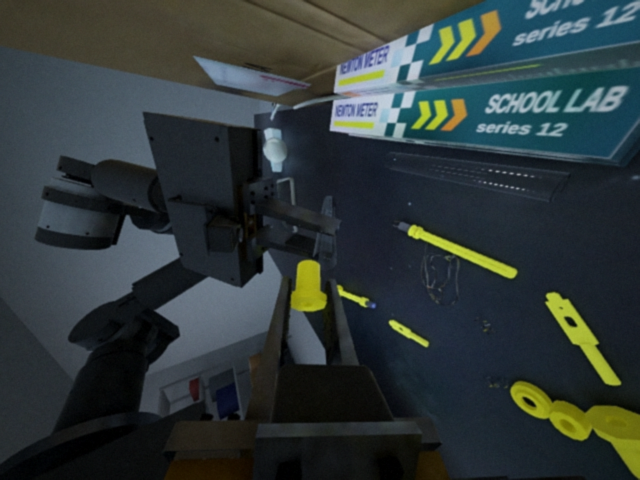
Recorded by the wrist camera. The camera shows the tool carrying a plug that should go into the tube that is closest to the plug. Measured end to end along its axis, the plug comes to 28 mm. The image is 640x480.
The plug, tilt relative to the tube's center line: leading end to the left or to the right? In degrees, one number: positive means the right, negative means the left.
-6
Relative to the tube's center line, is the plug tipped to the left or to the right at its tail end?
right
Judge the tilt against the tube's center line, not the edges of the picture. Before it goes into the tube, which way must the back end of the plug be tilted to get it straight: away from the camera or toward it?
The back end must be tilted 21° toward the camera.
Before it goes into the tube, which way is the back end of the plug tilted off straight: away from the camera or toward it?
The back end is tilted 21° away from the camera.
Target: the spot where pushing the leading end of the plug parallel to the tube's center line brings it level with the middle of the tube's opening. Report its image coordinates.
(309, 261)
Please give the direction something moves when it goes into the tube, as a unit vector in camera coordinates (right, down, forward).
[0.06, -0.48, 0.87]
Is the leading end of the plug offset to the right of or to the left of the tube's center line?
left
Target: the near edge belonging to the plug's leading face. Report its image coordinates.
(309, 259)
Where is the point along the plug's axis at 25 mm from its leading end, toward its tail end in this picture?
(307, 299)
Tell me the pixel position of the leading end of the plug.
(308, 265)
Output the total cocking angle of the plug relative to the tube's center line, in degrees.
22°
